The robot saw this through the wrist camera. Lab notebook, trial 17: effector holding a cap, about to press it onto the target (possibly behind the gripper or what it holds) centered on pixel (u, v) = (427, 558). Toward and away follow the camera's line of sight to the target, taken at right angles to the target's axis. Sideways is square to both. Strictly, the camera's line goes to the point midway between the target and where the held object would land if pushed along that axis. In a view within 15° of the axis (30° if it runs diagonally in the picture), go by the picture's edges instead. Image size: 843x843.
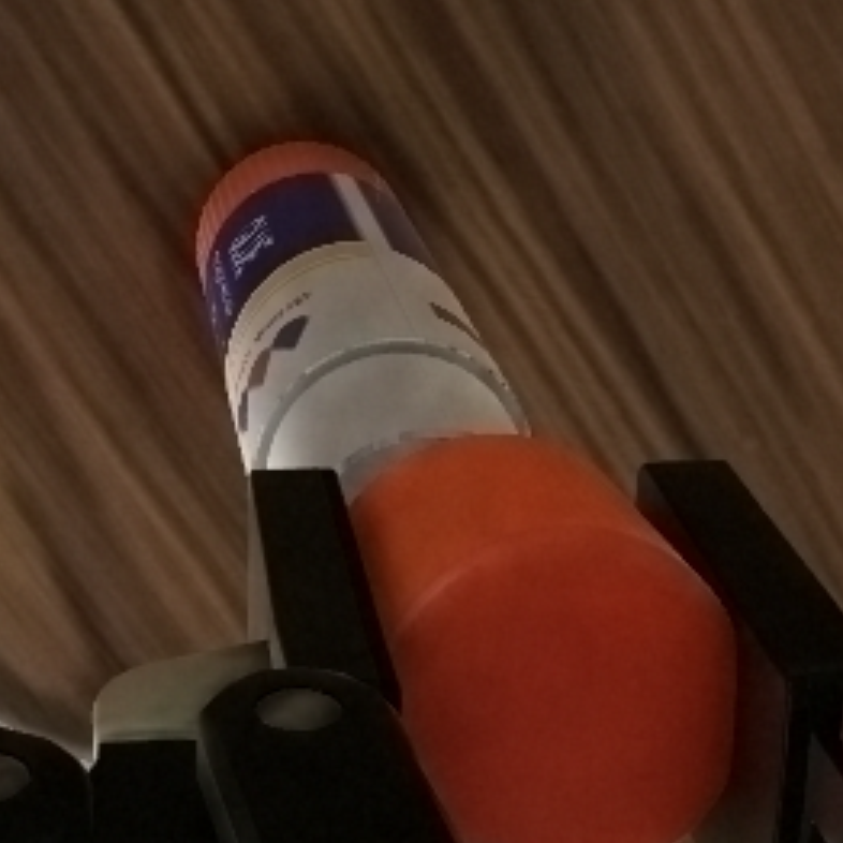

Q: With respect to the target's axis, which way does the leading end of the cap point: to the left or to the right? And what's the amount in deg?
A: Left, 3 degrees
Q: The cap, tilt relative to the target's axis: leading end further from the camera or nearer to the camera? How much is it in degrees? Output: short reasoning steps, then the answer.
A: Leading end at (484, 597)
20 mm back along its center line: (542, 689)
If it were straight, that would be at (538, 719)
The difference has a component of 25.8 px nearer to the camera
At about 12.45 px/mm, that's 25.8 / 12.45 = 2.1 mm
Its rear end leans asin(2.1 / 20) = 6° that way, so its leading end points further from the camera
So: Further, 6 degrees
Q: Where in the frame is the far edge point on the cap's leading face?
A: (545, 740)
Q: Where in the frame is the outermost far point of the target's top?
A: (476, 671)
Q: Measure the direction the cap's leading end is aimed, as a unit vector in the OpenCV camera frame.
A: [-0.08, -0.25, 0.96]
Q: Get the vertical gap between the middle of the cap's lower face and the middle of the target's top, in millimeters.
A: 14.2 mm
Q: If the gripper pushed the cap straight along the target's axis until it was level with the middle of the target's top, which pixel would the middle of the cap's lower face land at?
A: (452, 525)
